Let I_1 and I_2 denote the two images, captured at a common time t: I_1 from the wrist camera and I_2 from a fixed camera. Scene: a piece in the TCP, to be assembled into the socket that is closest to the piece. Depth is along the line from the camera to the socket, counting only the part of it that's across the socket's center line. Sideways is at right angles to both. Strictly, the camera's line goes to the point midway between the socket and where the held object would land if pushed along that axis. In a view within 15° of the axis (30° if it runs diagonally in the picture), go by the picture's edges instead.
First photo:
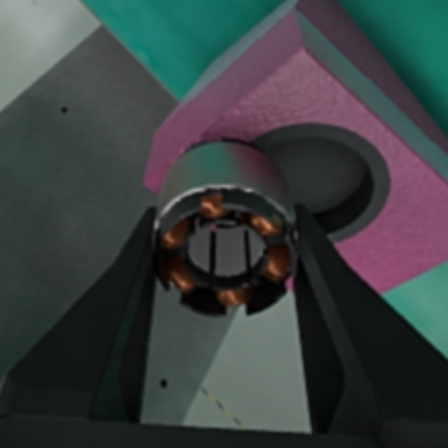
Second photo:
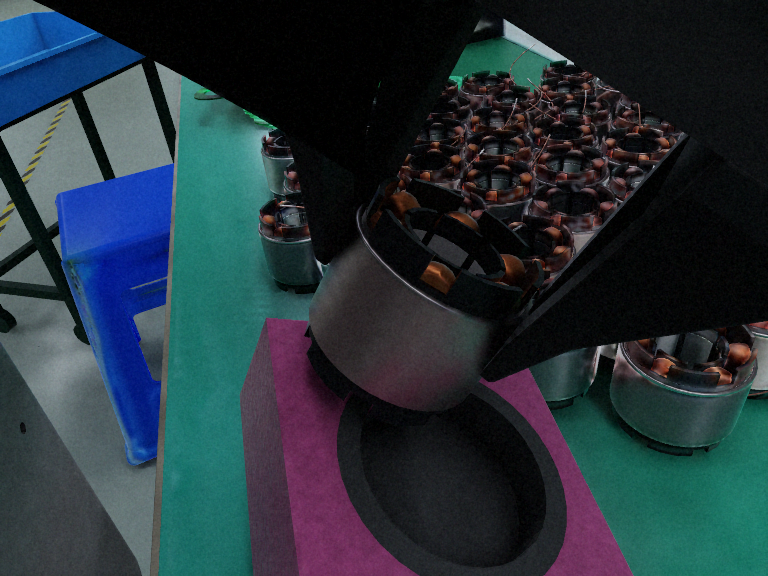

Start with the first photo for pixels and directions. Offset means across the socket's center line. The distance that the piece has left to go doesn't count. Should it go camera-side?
No.
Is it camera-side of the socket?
Yes.
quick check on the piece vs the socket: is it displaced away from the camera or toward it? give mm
toward the camera, 9 mm
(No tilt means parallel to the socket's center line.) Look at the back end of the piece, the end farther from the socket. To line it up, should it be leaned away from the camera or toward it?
Away
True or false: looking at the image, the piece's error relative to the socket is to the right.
False
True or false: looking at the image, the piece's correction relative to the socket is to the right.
True
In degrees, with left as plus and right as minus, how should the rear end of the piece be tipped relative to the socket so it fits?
+2°
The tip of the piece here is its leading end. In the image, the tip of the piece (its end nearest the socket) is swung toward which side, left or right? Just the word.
left
